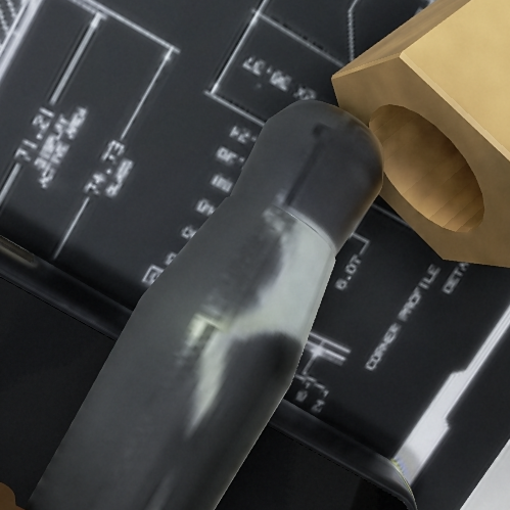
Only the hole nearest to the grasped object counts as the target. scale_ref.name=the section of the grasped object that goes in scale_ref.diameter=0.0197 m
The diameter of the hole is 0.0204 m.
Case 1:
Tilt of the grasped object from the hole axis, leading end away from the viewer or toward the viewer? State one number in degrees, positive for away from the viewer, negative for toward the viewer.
4
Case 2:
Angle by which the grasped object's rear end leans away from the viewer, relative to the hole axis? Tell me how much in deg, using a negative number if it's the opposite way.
-4
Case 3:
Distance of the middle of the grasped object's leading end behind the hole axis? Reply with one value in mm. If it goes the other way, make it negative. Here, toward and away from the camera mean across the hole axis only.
9.0
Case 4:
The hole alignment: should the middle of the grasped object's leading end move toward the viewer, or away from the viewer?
toward
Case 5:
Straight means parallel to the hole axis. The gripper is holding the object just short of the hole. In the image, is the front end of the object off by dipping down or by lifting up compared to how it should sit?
up
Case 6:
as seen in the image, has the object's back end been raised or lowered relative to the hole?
it's been lowered.
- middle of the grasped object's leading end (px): [335, 135]
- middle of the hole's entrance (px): [423, 170]
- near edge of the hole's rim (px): [457, 148]
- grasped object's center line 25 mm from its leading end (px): [249, 285]
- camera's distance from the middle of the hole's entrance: 10.1 cm
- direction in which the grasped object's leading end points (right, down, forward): [0.45, -0.80, 0.39]
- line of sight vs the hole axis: 62°
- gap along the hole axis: 2.8 mm
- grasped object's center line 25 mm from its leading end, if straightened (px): [195, 242]
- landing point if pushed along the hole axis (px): [349, 124]
